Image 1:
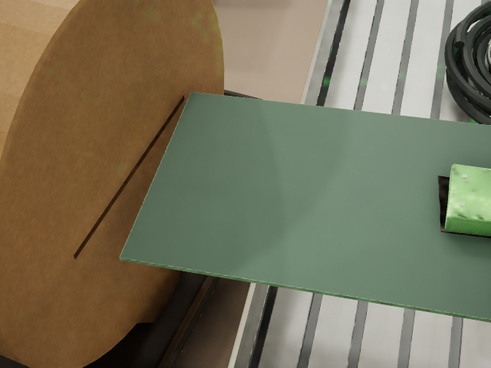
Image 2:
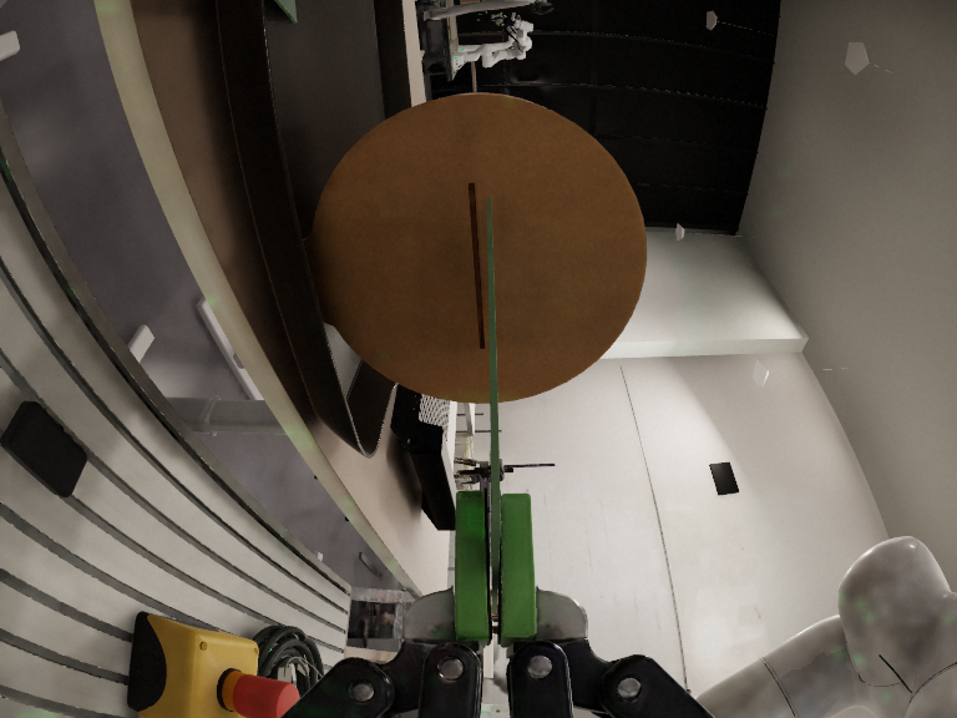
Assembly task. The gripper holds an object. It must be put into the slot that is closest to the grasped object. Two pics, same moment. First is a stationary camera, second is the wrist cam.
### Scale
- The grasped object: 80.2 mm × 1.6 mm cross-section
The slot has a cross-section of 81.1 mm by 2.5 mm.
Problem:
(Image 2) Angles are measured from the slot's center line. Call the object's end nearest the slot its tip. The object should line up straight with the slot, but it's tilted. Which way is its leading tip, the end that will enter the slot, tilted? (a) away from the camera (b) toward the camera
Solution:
b
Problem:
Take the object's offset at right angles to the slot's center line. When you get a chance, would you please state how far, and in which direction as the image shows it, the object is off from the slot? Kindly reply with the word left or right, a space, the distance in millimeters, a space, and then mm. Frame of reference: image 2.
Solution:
right 5.8 mm
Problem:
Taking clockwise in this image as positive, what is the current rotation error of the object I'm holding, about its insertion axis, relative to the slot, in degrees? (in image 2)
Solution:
+2°
